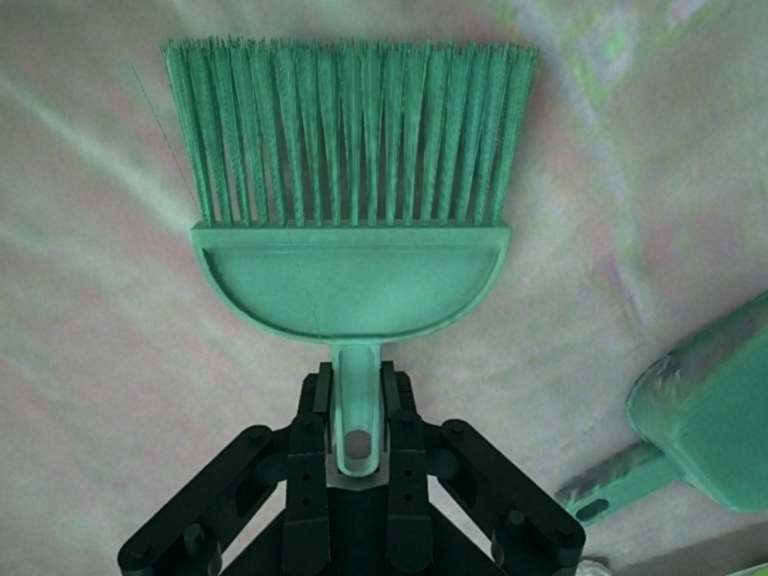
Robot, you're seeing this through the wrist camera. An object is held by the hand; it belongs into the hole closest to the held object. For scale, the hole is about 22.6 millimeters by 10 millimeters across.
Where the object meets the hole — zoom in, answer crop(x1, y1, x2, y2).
crop(280, 370, 450, 540)
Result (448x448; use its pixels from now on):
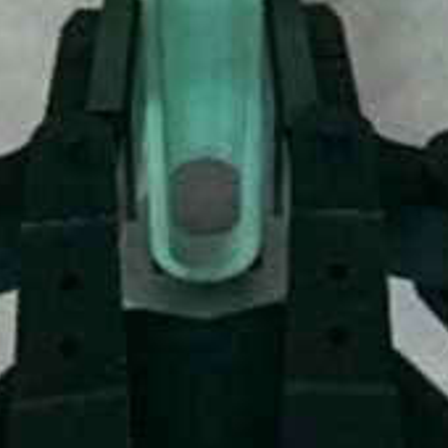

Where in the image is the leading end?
(206, 265)

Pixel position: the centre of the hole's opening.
(206, 251)

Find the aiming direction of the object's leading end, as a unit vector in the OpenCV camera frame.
[-0.01, 0.90, 0.44]

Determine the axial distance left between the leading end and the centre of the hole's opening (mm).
2

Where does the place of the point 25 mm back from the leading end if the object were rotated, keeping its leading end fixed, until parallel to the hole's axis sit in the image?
(201, 172)

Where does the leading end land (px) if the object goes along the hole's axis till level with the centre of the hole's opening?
(206, 272)

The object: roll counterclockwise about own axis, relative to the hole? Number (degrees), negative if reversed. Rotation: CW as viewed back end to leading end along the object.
1.6

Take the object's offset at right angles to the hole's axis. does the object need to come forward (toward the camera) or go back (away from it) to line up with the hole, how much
back, 5 mm

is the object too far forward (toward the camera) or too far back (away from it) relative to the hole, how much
too far forward, 5 mm

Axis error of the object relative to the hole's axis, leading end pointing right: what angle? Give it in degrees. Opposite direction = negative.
-1.4

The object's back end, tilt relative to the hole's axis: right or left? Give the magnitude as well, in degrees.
1.4 degrees right

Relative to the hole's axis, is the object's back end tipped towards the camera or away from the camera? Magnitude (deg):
0.8 degrees away

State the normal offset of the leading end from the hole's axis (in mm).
5
